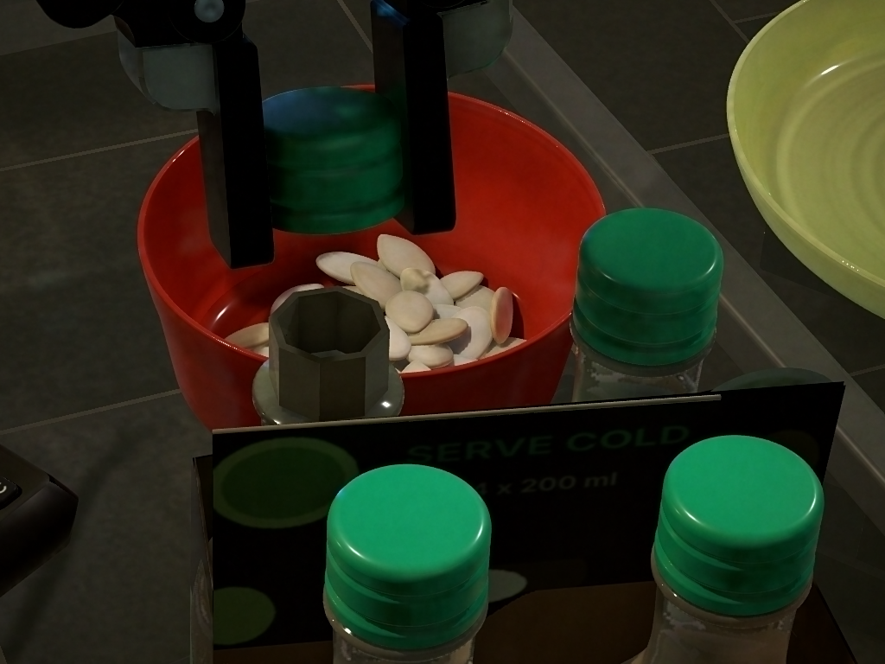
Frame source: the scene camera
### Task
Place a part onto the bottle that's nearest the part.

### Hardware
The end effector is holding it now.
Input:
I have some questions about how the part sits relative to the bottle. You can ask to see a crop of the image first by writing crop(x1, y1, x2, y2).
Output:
crop(160, 20, 590, 450)
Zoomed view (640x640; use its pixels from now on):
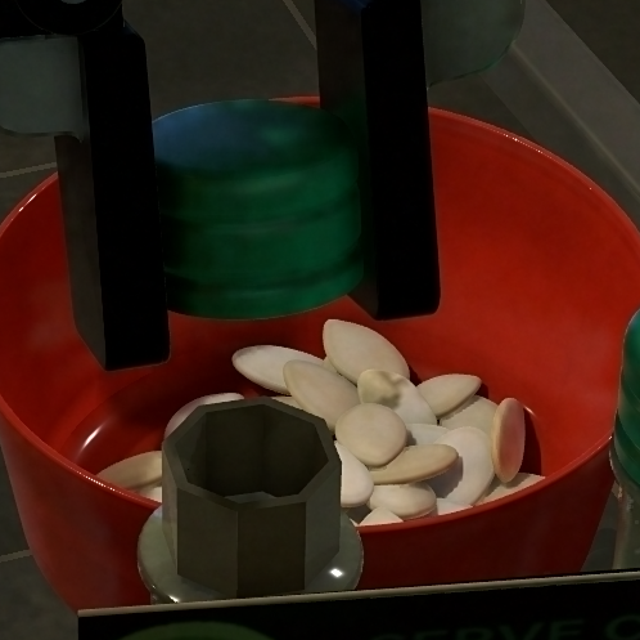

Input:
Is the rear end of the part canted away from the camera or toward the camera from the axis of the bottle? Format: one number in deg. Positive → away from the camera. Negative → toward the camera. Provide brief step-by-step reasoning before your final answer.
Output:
If it were straight, the part would be seen about 53° from end-on
It's seen about 67° from end-on
Its rear end leans 67 - 53 = 14° away from the camera, so its lower end points toward the camera
Answer: 14

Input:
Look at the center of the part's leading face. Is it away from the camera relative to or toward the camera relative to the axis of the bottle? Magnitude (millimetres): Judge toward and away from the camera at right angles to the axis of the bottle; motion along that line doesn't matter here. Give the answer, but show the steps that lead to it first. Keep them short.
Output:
Lower end at (250, 277), bottle at (251, 452)
Gap along the axis ≈ 22.2 mm
Pushed straight on, it lands at (248, 430)
Its miss has a component of 21.3 px away from the camera
Scale that way ≈ 5.57 px/mm
Offset = 21.3 / 5.57 = 3.8 mm
Answer: away, 3.8 mm

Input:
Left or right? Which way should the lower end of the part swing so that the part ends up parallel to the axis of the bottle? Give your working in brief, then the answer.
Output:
Lower end at (250, 277)
10 mm back along its center line: (244, 194)
If it were straight, that would be at (251, 205)
The difference has a component of 7.8 px left
At about 9.08 px/mm, that's 7.8 / 9.08 = 0.9 mm
Its rear end leans asin(0.9 / 10) = 5° that way, so its lower end points right
Answer: left
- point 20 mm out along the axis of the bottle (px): (253, 314)
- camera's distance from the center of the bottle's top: 43.2 cm
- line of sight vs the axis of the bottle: 50 degrees
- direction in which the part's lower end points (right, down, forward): [0.05, 0.90, 0.43]
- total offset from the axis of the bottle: 3.8 mm
